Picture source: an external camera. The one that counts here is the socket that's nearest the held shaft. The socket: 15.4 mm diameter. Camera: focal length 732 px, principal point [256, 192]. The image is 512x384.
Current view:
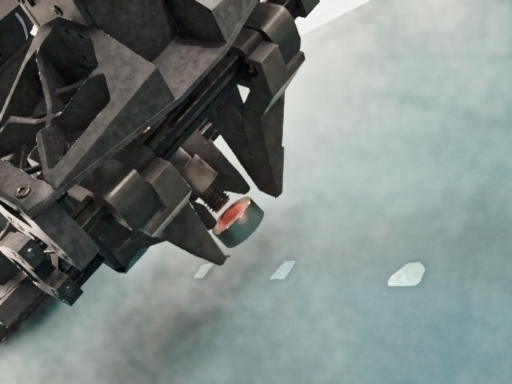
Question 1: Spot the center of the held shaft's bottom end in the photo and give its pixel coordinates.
[224, 205]
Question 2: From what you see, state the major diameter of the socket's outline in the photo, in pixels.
32
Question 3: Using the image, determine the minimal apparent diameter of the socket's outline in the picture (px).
9
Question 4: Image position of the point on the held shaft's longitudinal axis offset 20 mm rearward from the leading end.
[192, 178]
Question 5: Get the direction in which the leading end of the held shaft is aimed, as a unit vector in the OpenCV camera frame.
[0.75, 0.66, 0.07]
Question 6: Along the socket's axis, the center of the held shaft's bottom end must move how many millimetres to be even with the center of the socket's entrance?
4.3 mm
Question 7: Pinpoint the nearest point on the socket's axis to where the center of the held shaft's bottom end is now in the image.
[224, 208]
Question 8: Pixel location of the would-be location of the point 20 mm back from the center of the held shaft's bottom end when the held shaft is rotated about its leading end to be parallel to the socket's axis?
[195, 176]
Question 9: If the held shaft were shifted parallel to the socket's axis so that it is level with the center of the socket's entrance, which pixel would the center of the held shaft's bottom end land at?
[230, 211]
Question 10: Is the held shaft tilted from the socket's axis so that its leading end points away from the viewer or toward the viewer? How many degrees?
13° toward
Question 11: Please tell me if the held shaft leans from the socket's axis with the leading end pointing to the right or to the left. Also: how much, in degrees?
4° right
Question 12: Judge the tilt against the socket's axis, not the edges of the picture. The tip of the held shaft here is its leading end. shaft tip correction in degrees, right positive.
-4
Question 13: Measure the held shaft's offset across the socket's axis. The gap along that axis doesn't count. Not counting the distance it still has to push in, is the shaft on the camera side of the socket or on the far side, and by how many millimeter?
On the far side, 4.7 mm.
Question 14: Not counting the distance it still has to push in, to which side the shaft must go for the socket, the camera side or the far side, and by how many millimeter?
To the camera side, 4.7 mm.
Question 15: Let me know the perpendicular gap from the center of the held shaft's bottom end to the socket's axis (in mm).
4.8
